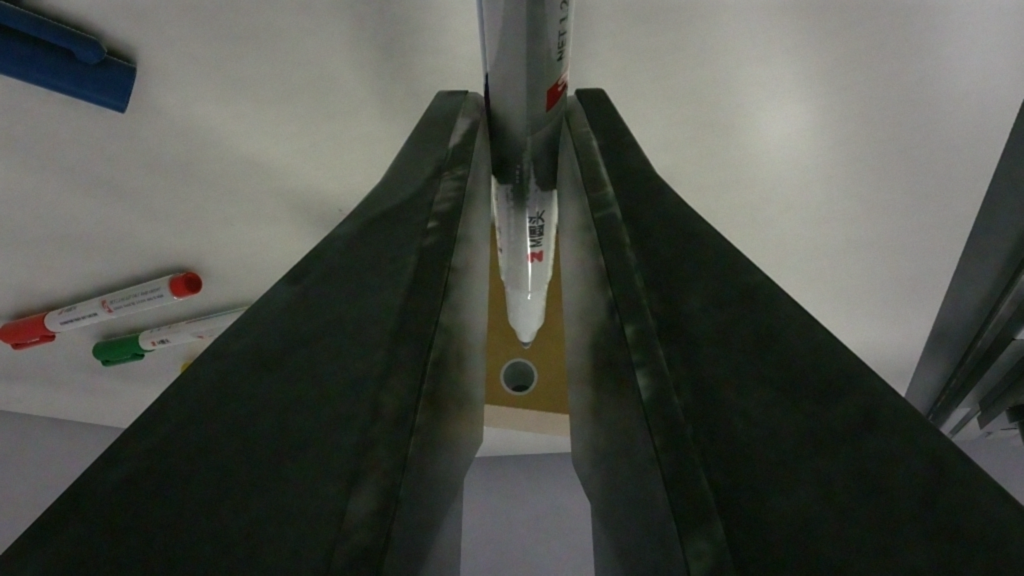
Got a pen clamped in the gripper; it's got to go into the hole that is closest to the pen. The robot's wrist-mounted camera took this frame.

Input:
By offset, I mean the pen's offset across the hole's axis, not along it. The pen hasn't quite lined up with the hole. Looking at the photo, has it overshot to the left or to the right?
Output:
It has overshot to the right.
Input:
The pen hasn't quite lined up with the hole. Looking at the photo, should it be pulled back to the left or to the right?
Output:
It should be pulled back to the left.
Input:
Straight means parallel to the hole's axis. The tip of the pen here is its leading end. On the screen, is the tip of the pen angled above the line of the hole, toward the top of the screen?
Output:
No
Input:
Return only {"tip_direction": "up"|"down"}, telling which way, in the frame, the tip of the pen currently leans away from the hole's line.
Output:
{"tip_direction": "down"}
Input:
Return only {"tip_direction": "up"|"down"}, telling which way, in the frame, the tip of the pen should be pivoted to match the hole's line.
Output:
{"tip_direction": "up"}
